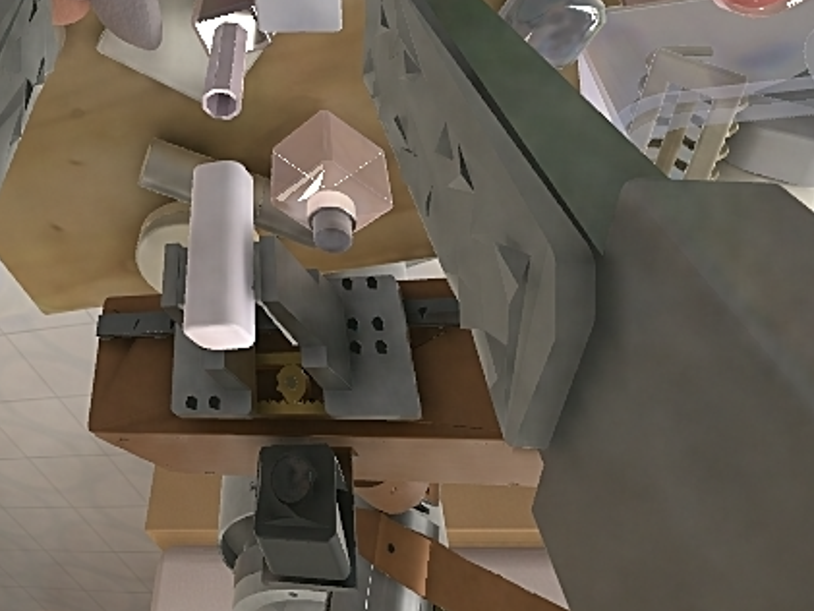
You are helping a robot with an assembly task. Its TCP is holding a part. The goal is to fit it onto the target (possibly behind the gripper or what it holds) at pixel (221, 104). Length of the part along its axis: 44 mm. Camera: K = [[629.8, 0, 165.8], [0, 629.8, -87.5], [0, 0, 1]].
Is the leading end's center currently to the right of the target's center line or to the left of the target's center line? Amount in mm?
Right, 3.5 mm
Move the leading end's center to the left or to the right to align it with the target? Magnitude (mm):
Left, 3.5 mm
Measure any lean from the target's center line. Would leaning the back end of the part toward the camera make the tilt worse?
No
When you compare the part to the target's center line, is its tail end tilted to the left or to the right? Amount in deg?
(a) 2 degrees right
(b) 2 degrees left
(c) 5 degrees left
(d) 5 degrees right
d
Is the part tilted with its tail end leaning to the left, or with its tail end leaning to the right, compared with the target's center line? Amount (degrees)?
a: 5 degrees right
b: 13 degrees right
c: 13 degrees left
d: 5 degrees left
a
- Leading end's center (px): (223, 174)
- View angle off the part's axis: 62 degrees
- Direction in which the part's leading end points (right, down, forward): [0.10, -0.63, 0.77]
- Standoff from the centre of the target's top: 31.2 mm
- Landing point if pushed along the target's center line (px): (231, 103)
